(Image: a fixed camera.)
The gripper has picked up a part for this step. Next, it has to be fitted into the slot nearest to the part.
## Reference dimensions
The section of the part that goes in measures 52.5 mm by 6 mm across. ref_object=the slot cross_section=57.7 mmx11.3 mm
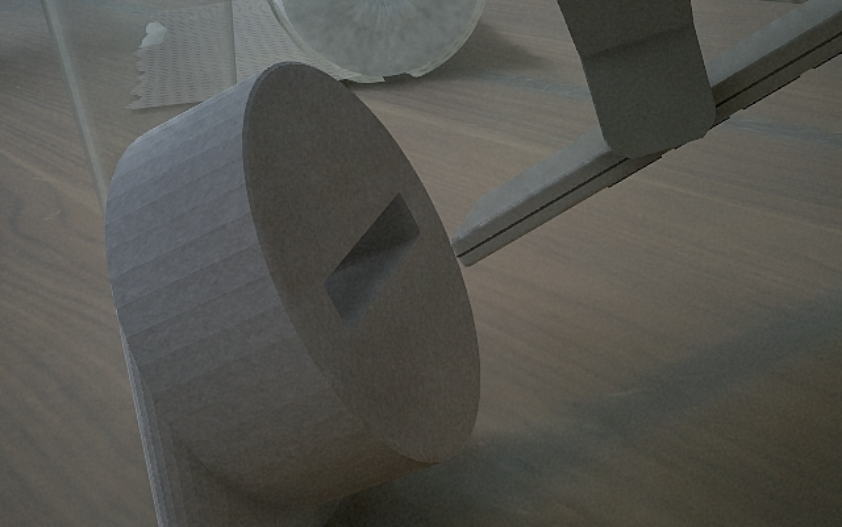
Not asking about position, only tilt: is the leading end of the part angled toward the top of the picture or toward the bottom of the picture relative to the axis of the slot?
Down

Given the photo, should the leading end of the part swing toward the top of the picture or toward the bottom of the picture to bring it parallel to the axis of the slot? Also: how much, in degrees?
Up, 6 deg

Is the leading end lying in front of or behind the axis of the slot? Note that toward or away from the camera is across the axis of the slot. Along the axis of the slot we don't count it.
In front

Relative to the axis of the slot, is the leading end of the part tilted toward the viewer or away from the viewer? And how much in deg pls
Toward, 7 deg

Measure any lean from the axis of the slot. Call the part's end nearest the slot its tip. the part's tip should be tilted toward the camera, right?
no

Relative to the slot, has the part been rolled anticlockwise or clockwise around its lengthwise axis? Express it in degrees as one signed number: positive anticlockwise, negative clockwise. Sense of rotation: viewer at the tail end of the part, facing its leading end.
-6

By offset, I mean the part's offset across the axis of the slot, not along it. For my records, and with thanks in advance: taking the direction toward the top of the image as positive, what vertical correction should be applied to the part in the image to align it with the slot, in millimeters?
+3 mm

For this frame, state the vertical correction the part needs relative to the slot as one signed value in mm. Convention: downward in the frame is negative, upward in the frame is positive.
+3 mm
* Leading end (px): [468, 232]
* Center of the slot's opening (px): [377, 255]
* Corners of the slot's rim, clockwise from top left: [399, 191], [421, 232], [350, 333], [322, 284]
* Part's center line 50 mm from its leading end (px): [692, 103]
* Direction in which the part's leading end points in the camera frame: [-0.84, 0.48, 0.26]
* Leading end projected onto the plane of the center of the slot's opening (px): [366, 277]
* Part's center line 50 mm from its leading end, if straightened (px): [703, 130]
